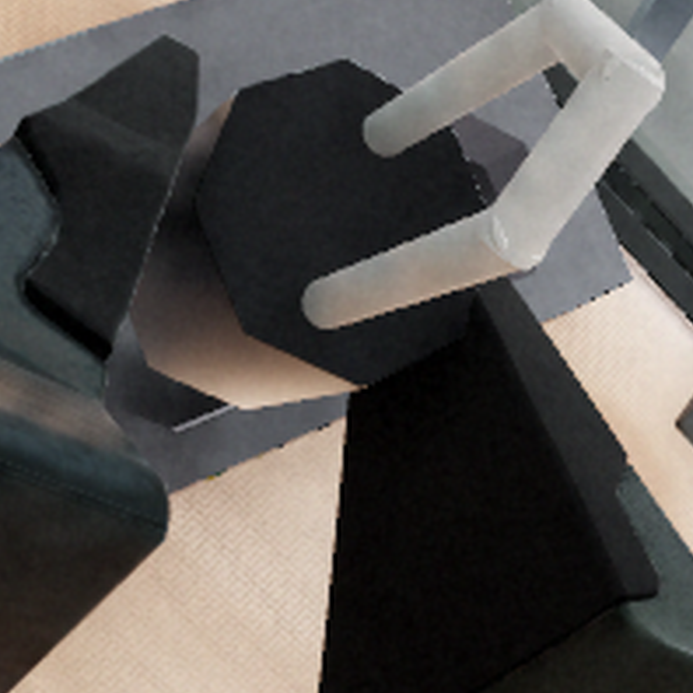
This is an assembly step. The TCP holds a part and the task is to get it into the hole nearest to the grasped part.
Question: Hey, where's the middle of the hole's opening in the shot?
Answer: (175, 323)
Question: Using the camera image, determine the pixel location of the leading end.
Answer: (239, 274)
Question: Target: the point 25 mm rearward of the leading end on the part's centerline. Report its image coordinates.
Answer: (350, 218)
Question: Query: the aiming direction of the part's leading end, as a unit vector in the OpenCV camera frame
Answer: [-0.42, 0.20, 0.89]
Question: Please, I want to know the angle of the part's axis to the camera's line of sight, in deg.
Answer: 24°
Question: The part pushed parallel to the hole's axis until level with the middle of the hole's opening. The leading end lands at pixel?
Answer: (188, 315)
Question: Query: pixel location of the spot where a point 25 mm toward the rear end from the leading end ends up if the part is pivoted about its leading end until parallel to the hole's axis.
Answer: (305, 222)
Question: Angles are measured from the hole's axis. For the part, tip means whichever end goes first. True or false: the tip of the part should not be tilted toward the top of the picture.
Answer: False
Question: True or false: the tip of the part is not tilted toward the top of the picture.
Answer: True
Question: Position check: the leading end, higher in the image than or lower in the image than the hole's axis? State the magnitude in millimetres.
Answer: Higher, 1 mm
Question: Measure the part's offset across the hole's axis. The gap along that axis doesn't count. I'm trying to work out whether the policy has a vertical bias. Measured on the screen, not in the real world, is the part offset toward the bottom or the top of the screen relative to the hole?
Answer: Top
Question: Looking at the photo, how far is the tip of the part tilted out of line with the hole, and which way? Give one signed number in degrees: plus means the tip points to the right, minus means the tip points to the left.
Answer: -9°
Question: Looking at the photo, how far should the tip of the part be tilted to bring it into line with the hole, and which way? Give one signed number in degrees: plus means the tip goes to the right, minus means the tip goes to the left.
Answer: 9°
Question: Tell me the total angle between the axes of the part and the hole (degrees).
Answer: 9°
